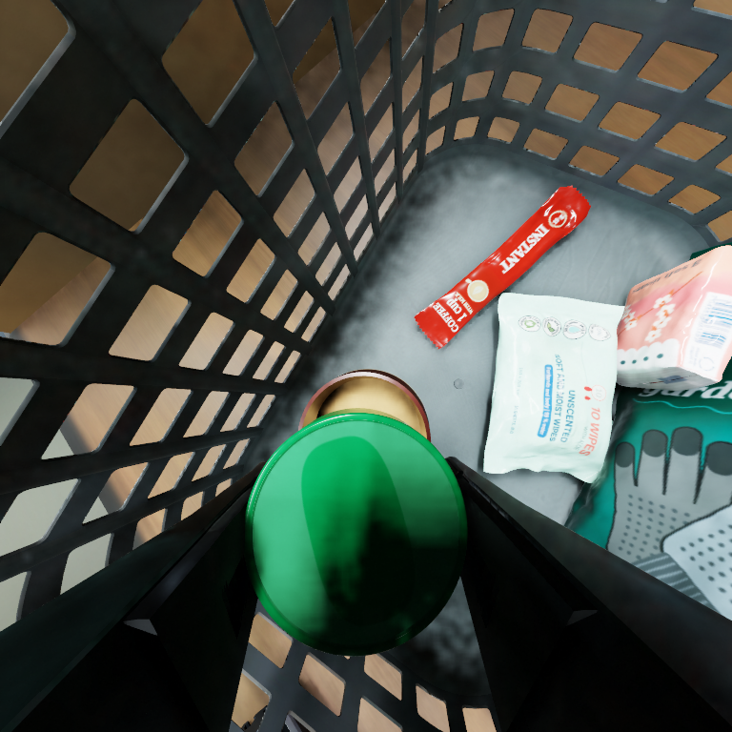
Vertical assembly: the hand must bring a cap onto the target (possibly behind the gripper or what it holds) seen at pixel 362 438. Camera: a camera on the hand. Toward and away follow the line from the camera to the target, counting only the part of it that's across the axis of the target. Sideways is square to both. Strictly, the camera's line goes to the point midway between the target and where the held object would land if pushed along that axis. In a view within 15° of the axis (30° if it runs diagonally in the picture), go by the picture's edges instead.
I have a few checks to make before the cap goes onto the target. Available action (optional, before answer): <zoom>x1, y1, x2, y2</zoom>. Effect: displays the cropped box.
<zoom>150, 360, 510, 720</zoom>
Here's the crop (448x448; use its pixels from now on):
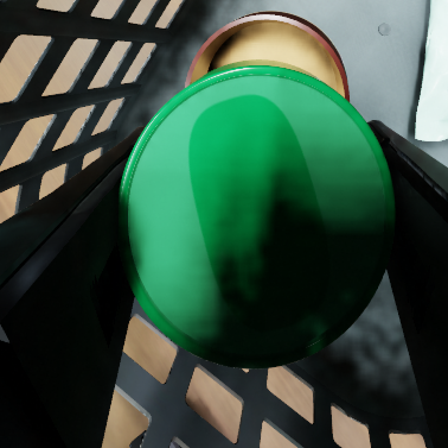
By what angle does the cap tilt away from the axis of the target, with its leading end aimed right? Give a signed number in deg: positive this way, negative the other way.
-6.3
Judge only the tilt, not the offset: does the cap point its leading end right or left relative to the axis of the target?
Left
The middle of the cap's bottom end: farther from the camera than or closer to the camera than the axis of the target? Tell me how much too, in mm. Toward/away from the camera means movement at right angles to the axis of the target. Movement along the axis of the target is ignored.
Farther, 18.4 mm
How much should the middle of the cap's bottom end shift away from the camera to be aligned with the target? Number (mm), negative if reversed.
-18.4
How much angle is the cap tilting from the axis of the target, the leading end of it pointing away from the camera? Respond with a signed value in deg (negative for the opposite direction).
3.3
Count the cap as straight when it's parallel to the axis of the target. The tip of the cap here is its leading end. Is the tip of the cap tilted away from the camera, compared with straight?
Yes
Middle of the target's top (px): (264, 98)
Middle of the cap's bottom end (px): (258, 170)
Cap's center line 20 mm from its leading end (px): (258, 207)
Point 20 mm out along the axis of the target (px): (257, 112)
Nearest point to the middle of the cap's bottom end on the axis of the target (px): (260, 105)
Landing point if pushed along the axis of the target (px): (262, 156)
